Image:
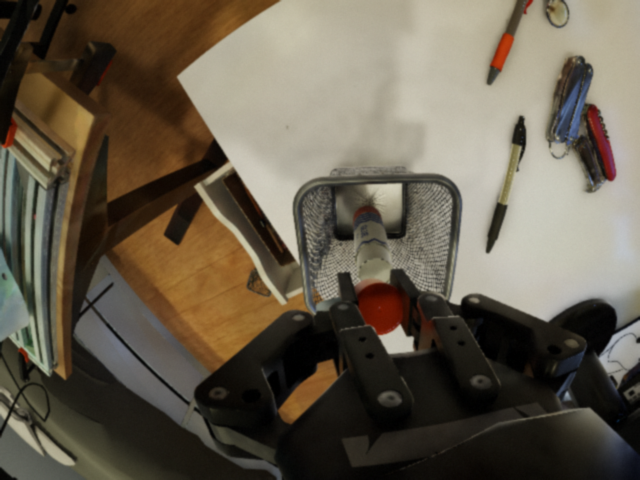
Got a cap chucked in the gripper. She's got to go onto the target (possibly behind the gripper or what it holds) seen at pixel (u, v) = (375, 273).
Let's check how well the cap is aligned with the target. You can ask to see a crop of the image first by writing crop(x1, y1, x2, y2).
crop(320, 220, 450, 350)
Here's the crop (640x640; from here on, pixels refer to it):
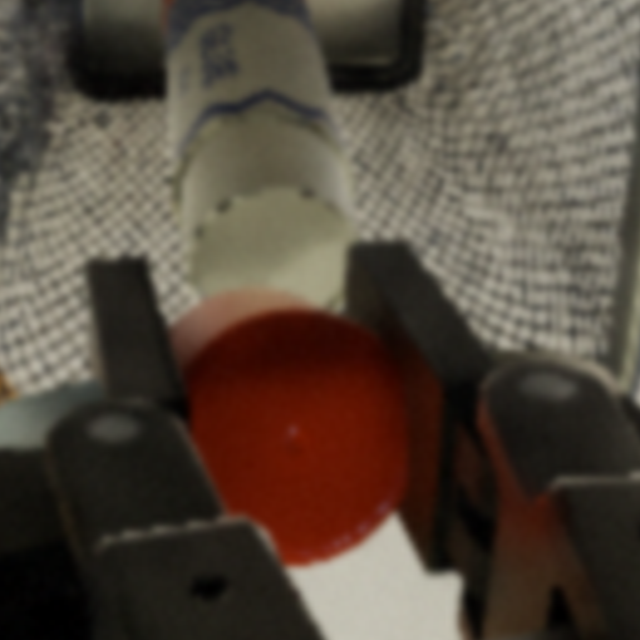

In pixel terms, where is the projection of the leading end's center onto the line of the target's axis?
[292, 399]

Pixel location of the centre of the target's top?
[274, 265]

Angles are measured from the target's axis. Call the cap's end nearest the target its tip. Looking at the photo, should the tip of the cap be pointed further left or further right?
It should be pointed further right.

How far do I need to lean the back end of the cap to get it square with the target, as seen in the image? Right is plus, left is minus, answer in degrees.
-10°

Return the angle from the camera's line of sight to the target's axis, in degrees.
32°

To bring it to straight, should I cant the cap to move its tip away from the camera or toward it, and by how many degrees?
Tip toward the camera, 27°

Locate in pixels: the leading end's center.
[252, 403]

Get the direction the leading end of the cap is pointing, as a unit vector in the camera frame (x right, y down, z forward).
[-0.01, 0.04, 1.00]

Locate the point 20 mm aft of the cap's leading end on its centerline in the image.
[287, 434]

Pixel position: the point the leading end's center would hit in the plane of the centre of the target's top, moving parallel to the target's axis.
[240, 269]
